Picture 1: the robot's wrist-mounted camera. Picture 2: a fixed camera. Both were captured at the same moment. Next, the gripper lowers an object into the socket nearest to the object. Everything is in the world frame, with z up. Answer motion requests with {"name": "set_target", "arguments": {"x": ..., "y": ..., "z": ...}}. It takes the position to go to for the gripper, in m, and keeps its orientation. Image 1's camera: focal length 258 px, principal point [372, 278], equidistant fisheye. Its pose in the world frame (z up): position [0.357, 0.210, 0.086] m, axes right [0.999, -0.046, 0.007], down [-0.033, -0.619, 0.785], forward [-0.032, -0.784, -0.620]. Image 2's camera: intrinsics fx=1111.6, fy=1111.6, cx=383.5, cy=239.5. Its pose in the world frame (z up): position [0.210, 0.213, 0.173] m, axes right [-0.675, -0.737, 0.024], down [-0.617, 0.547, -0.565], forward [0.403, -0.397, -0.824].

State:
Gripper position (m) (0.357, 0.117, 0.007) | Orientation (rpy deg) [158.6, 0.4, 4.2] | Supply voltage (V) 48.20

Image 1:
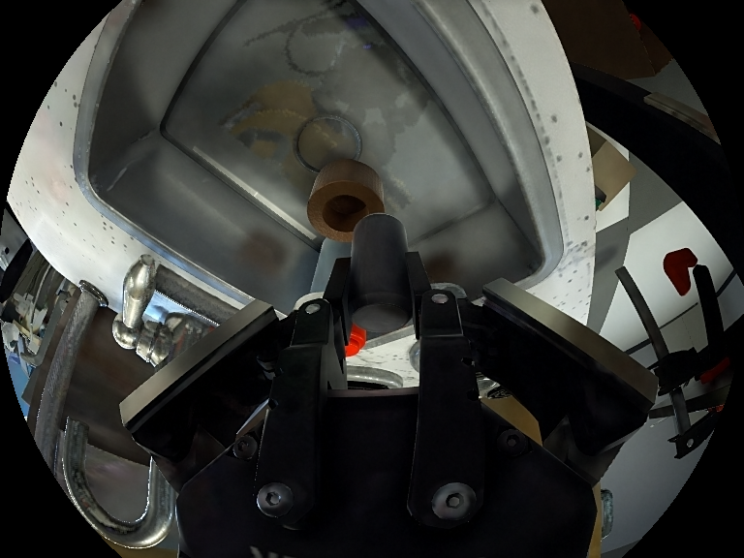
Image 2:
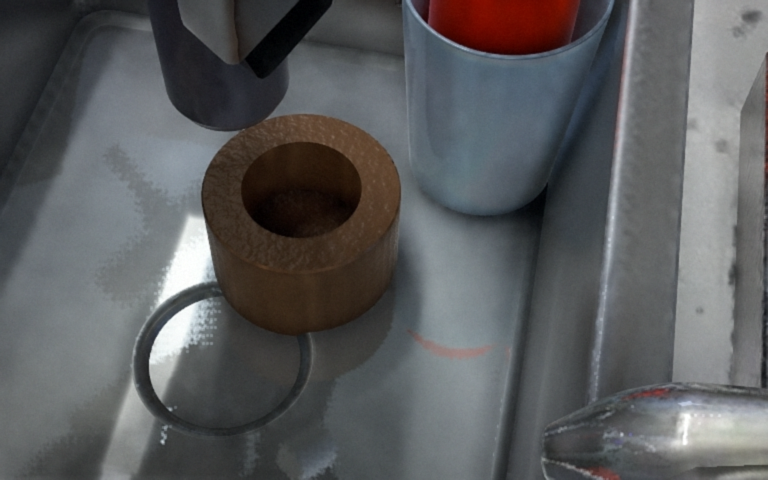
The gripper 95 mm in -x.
{"name": "set_target", "arguments": {"x": 0.262, "y": 0.117, "z": 0.007}}
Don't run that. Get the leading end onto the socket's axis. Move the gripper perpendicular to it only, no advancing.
{"name": "set_target", "arguments": {"x": 0.337, "y": 0.113, "z": 0.007}}
